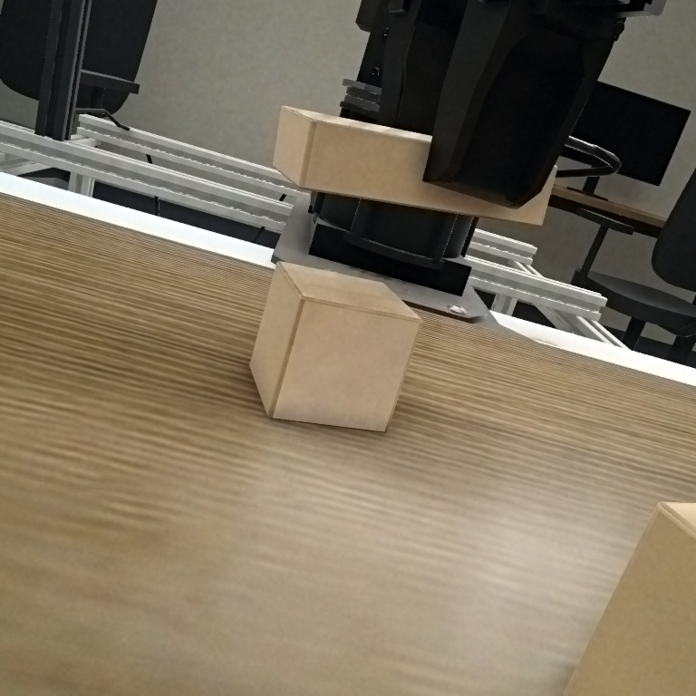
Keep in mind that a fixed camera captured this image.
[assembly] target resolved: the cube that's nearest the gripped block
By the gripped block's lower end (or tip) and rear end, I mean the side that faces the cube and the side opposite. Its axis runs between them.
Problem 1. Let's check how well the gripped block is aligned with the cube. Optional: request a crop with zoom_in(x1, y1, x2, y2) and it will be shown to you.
zoom_in(210, 20, 620, 430)
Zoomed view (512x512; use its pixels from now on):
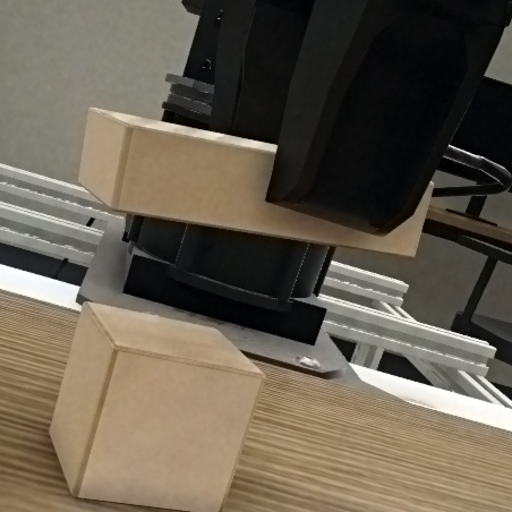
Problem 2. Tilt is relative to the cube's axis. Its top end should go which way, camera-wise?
Away from the camera.
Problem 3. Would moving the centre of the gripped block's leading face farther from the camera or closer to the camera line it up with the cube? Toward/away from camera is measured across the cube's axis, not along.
closer
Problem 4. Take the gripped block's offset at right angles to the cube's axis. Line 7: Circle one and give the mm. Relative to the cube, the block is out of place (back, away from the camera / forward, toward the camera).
Back, away from the camera, 6 mm
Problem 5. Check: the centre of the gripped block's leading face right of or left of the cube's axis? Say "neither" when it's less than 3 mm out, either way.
right
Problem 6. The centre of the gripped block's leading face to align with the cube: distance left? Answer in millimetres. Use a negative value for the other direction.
+7
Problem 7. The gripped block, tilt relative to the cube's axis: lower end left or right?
right
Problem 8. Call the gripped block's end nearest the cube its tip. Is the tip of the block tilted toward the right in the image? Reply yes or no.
yes
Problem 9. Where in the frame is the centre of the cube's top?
(171, 335)
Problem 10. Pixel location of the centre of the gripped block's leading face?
(245, 221)
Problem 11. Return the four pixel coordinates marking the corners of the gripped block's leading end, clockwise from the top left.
(76, 183), (347, 228), (418, 260), (111, 211)
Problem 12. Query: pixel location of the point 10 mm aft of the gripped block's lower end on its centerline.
(258, 168)
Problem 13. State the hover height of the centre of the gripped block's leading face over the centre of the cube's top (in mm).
24
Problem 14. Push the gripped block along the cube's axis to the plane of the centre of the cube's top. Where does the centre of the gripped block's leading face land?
(209, 339)
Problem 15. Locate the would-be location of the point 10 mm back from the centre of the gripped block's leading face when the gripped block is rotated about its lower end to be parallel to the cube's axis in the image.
(262, 169)
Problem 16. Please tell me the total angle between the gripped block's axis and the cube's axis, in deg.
5
